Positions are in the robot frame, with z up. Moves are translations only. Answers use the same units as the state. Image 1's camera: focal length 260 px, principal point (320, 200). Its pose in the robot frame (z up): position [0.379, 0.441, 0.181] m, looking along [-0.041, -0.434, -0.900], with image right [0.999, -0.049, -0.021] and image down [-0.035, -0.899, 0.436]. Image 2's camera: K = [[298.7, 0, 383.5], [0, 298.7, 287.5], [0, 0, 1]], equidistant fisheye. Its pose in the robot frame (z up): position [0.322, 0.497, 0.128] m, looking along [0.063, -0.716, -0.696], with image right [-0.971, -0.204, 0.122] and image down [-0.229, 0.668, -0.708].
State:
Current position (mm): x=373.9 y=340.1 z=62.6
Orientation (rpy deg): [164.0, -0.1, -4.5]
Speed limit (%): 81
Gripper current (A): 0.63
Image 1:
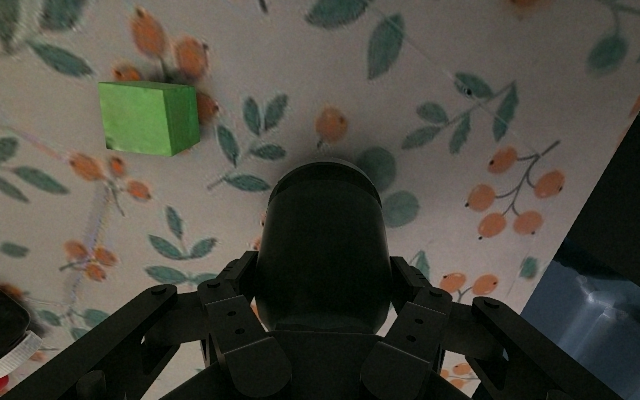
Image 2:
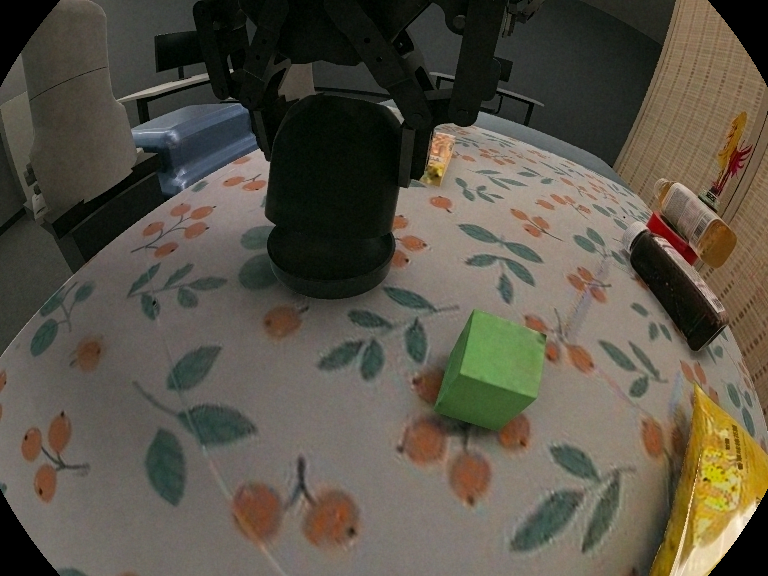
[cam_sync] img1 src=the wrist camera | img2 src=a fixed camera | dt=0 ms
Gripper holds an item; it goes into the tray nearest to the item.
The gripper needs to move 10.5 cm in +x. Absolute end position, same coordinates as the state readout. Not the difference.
x=478.9 y=340.1 z=62.6
